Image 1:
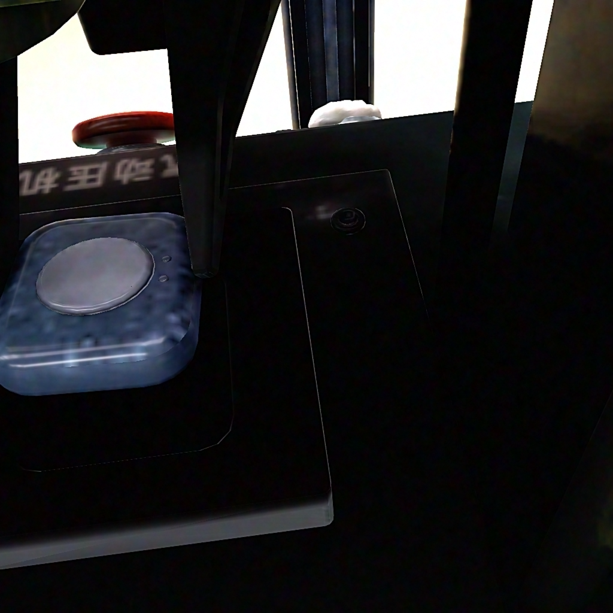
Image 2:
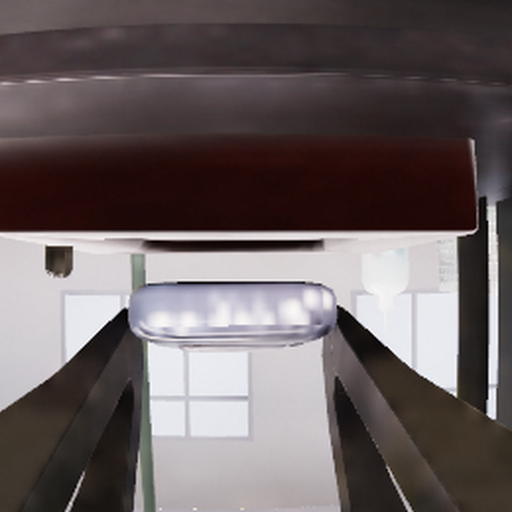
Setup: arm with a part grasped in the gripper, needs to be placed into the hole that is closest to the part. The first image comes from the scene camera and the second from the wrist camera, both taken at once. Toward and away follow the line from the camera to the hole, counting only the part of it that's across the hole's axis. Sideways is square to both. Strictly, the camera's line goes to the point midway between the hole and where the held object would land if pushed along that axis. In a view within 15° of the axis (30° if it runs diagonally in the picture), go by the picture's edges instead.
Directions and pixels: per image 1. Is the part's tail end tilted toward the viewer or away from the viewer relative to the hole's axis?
Away
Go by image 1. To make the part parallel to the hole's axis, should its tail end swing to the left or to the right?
Left
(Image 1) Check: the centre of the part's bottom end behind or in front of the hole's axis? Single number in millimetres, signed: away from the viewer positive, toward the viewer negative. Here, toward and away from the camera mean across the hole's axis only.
2.3
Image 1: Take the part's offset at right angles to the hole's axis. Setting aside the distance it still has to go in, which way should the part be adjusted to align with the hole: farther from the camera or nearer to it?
Nearer
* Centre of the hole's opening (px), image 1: [122, 351]
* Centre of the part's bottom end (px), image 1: [108, 312]
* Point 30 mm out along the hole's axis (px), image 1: [81, 256]
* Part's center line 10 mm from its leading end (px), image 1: [95, 275]
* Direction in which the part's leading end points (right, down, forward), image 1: [0.07, 0.73, 0.68]
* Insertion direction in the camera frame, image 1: [0.06, 0.62, 0.78]
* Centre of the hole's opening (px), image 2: [232, 246]
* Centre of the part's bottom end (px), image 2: [230, 296]
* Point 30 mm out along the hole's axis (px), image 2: [233, 386]
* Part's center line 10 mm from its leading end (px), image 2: [231, 343]
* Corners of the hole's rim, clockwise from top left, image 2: [90, 237], [368, 237], [326, 252], [143, 252]
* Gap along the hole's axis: 10.5 mm
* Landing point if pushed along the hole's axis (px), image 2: [230, 245]
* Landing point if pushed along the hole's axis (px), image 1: [121, 343]
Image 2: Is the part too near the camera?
Yes
